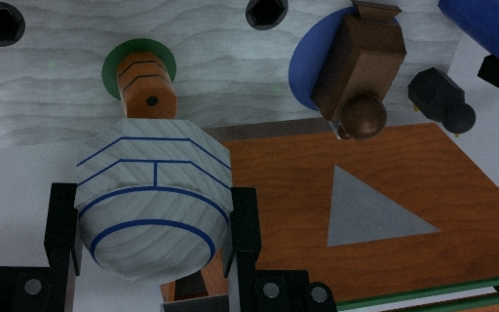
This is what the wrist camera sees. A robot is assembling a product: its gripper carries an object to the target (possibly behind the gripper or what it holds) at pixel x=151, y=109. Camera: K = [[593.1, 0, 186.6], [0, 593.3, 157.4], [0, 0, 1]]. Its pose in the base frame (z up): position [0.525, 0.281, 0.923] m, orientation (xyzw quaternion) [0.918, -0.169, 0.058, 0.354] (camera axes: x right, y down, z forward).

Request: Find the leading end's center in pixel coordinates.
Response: [154, 166]

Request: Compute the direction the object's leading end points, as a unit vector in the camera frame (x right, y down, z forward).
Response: [-0.02, -0.79, 0.61]

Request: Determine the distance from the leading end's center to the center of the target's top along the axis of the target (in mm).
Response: 22.5 mm

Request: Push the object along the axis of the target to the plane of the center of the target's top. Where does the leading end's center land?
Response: [139, 116]

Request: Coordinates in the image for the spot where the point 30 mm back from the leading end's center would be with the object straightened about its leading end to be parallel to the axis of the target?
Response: [178, 251]

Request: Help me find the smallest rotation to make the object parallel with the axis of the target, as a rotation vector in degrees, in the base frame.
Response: [-8, 14, 0]

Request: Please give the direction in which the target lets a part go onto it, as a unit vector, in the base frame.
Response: [0.00, 0.00, -1.00]

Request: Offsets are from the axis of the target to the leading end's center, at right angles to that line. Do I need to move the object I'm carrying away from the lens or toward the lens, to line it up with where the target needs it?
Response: I need to move it toward the lens.

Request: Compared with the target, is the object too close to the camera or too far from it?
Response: Too far

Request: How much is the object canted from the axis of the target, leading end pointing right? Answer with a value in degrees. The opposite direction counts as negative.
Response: 14

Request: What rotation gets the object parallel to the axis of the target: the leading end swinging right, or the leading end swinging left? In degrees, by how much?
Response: left, 14°

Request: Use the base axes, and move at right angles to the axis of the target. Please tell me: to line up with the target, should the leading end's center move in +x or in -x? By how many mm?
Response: +x, 4.0 mm

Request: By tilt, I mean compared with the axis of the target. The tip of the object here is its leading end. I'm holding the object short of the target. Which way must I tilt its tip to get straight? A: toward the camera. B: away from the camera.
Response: B
